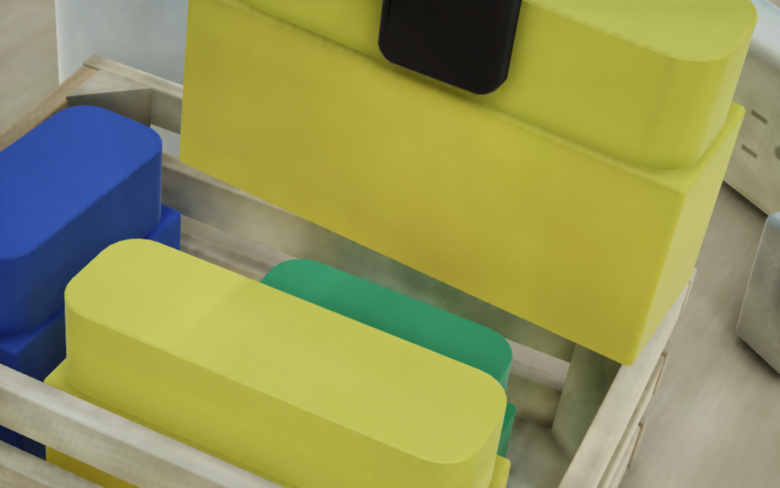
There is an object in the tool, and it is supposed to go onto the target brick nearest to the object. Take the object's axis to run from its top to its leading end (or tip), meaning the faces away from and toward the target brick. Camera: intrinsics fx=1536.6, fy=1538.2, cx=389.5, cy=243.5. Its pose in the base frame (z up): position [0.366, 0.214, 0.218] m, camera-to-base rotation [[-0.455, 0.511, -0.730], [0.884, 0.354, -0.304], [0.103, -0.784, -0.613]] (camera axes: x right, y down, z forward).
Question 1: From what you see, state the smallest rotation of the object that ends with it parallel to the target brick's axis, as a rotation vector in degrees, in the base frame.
[2, 1, 0]
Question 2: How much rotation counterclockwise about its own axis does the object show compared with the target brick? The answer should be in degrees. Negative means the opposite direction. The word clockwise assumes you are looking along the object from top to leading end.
-4
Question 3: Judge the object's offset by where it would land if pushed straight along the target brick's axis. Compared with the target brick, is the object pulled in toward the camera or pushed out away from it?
Pulled in
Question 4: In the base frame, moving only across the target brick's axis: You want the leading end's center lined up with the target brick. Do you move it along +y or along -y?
-y
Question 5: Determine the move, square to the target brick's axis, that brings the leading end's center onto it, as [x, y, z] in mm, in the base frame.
[-21.3, -17.0, 0.0]
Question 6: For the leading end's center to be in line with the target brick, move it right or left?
Left
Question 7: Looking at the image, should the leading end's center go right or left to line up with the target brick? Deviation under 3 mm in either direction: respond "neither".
Left
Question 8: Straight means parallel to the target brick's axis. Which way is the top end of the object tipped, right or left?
It's tipped right.
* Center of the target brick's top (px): (376, 327)
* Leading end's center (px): (431, 218)
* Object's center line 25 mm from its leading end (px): (451, 107)
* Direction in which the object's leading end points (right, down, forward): [-0.13, 0.78, 0.61]
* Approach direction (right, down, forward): [-0.10, 0.78, 0.61]
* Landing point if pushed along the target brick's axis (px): (401, 414)
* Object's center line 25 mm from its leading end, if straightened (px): (447, 106)
